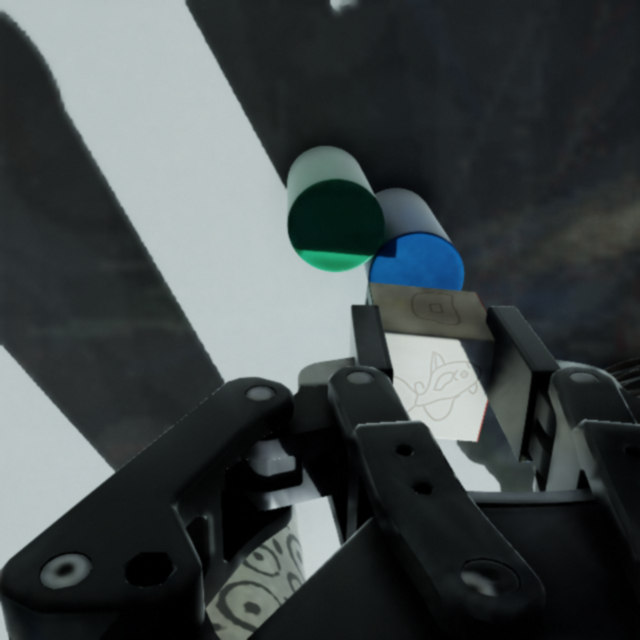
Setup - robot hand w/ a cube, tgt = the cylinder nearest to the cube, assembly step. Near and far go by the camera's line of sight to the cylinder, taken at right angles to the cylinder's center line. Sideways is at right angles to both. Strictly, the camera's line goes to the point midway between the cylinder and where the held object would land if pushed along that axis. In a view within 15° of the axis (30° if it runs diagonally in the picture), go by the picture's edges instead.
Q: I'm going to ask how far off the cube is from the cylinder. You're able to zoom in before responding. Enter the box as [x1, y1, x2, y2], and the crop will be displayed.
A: [290, 230, 520, 460]
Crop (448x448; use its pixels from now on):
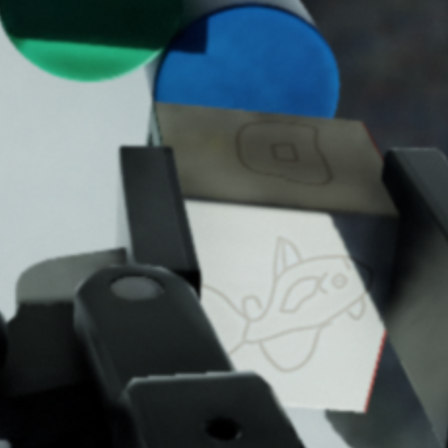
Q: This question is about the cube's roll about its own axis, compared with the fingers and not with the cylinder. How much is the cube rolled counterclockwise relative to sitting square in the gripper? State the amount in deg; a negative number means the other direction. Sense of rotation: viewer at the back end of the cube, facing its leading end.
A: -5
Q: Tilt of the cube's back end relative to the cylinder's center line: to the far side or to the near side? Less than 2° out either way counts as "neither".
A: far side
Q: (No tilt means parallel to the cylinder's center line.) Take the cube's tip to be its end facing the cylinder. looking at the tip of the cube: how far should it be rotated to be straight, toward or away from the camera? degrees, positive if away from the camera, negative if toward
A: +3°
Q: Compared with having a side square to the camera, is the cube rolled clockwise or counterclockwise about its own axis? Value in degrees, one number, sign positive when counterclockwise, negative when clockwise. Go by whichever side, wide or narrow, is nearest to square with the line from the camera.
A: -25
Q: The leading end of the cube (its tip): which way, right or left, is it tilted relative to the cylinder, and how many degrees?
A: Right, 2°
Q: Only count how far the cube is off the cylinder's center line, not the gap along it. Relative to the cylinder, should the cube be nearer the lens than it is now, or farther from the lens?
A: Nearer
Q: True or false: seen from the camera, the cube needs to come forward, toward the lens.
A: True
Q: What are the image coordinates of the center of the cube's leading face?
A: [240, 201]
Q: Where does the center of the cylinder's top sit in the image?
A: [246, 95]
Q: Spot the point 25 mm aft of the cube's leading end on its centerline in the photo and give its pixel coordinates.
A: [267, 291]
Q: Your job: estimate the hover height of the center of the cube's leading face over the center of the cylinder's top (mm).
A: 20.6 mm
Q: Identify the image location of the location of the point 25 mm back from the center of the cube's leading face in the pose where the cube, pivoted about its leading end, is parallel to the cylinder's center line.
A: [269, 281]
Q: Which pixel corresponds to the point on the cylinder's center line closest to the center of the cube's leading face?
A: [268, 143]
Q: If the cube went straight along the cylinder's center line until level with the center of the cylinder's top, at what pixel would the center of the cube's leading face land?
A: [220, 149]
